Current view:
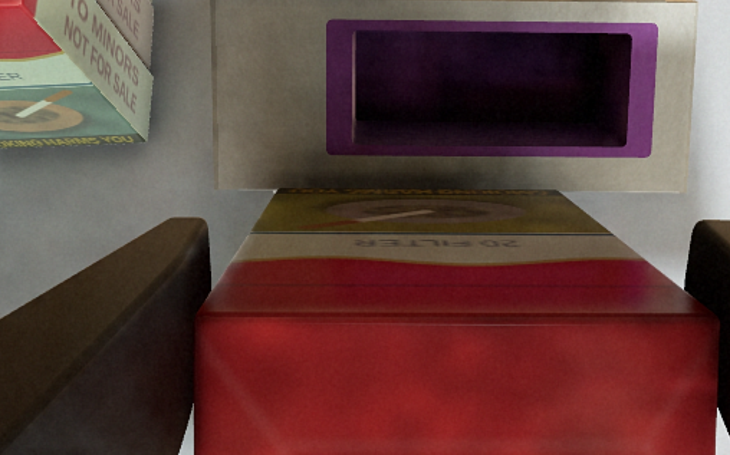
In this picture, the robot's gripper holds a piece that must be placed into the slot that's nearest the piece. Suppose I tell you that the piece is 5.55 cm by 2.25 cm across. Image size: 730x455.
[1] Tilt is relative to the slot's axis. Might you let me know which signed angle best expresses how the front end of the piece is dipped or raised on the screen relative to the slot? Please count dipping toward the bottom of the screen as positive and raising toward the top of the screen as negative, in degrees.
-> +5°

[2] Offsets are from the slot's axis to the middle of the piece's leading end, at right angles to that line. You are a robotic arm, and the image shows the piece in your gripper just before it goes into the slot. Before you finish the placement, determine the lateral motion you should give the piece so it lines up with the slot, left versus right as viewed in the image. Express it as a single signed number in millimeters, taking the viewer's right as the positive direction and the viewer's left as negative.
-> +15.2 mm

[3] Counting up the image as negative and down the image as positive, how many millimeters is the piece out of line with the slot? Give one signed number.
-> +29.3 mm

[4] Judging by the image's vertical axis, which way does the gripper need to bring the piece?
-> Up

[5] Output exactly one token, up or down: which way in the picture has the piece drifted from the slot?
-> down
